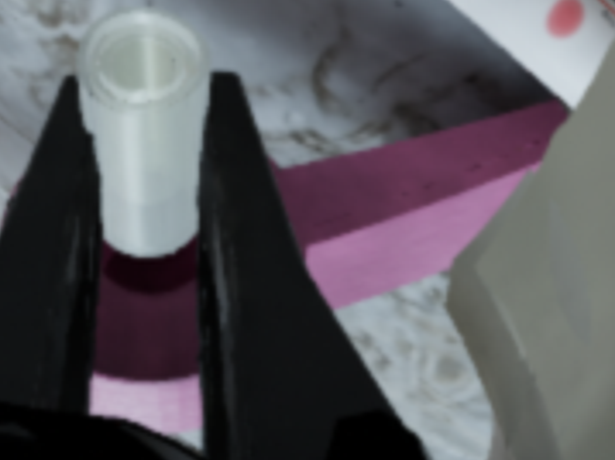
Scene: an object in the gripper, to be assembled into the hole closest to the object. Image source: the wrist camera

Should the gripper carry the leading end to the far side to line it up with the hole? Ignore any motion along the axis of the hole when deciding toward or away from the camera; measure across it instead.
yes
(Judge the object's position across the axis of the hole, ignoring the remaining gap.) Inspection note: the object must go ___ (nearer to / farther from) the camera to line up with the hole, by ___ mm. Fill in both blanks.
Farther from, 2 mm
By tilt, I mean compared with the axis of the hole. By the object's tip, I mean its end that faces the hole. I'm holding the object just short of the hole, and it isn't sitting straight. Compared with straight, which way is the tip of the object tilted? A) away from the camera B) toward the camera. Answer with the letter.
B
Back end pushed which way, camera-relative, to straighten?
Toward the camera.
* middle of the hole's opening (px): [151, 238]
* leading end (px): [148, 209]
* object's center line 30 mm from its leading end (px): [143, 88]
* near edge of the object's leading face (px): [153, 257]
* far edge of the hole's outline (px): [146, 184]
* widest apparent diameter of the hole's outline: 123 px
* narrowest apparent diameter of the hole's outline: 109 px
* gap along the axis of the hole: 1.5 cm
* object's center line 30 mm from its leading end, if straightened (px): [137, 106]
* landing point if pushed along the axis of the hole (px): [152, 247]
